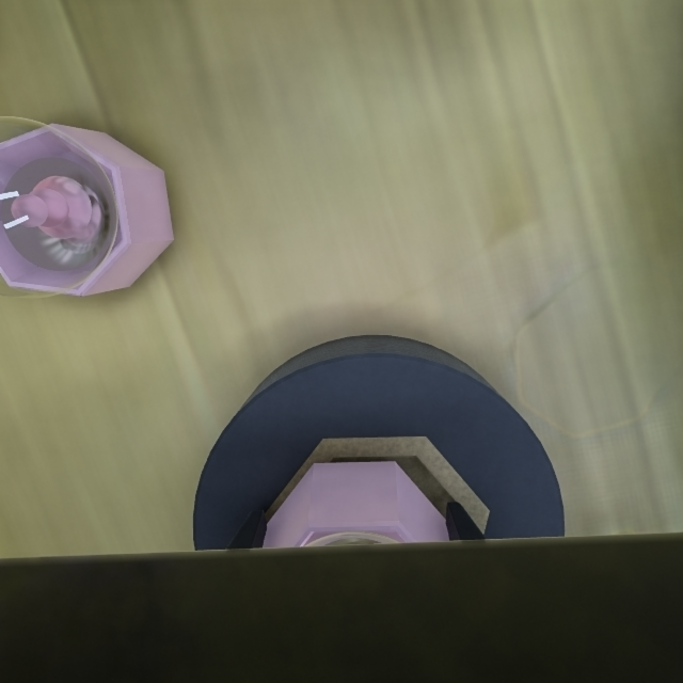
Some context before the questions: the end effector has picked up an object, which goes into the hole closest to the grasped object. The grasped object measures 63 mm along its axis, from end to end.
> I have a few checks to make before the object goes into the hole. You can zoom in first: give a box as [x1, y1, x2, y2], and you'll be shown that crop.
[140, 303, 520, 683]
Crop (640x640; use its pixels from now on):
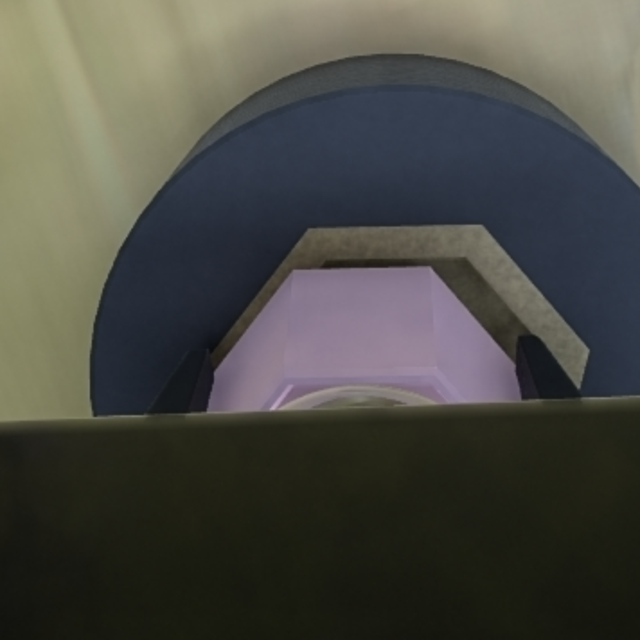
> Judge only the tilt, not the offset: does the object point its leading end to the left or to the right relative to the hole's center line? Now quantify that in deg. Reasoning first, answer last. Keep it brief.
Leading end at (365, 398)
10 mm back along its center line: (365, 430)
If it were straight, that would be at (365, 431)
The difference has a component of 0.7 px to the right
At about 6.43 px/mm, that's 0.7 / 6.43 = 0.1 mm
Its tail end leans asin(0.1 / 10) = 1° that way, so its leading end points to the left
Final answer: left, 1°
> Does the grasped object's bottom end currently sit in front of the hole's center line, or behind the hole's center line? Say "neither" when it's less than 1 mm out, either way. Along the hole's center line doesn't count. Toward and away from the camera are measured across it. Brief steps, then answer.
Leading end at (365, 398), hole at (399, 393)
Gap along the axis ≈ 1.0 mm
Pushed straight in, it lands at (365, 395)
Its miss has a component of 1.6 px away from the viewer
Scale that way ≈ 5.58 px/mm
Offset = 1.6 / 5.58 = 0.3 mm
Final answer: neither
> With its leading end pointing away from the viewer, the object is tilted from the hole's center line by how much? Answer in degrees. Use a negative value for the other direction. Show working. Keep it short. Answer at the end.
If it were straight, the object would be seen about 29° from end-on
It's seen about 28° from end-on
Its tail end leans 29 - 28 = 1° toward the viewer, so its leading end points away from the viewer
Final answer: +1
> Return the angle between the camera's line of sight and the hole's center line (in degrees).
28°
